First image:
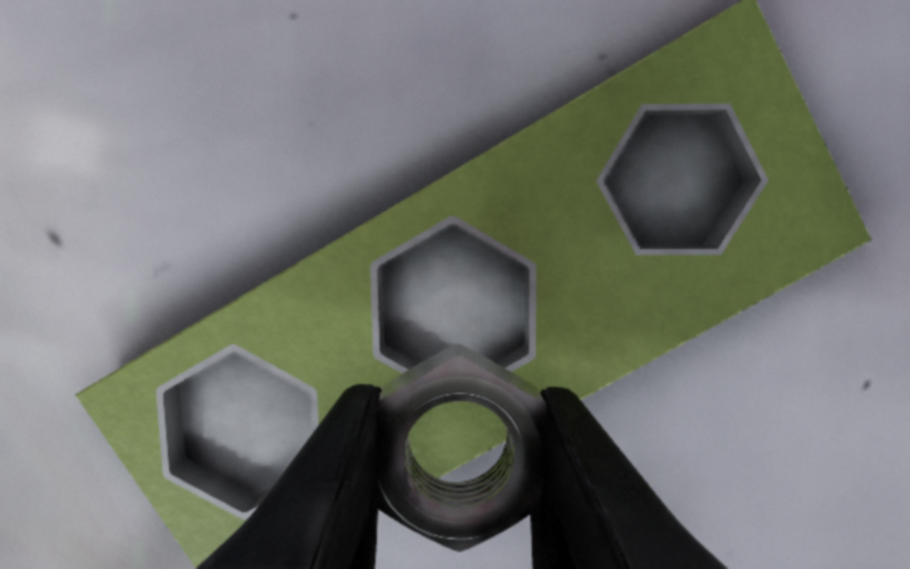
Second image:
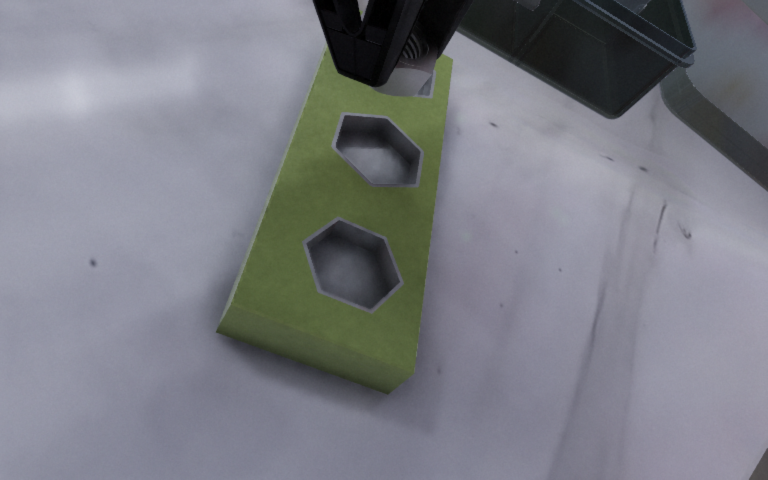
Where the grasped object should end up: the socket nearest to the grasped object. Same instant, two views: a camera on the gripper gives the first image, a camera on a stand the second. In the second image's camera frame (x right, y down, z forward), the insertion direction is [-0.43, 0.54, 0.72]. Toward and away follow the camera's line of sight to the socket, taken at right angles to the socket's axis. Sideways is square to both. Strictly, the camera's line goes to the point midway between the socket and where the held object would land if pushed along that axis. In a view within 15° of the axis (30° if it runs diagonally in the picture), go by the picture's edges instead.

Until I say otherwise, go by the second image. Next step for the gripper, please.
Swing the grasped object's back end 4° left and 2° to the far side, pivoting on its leading end. Shift the grasped object 12.9 mm right and 3.7 mm to the near side. Then slide it straight in.
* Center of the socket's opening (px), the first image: [453, 311]
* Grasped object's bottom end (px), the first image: [457, 430]
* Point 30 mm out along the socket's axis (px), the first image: [453, 353]
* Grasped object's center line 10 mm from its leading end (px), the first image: [459, 452]
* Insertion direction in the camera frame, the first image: [0.00, -0.15, 0.99]
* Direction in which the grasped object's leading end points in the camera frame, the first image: [-0.01, -0.07, 1.00]
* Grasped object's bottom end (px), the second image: [381, 65]
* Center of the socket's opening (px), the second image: [379, 149]
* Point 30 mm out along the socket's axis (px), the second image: [425, 80]
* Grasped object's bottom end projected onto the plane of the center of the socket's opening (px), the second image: [349, 121]
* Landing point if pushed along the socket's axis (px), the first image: [457, 382]
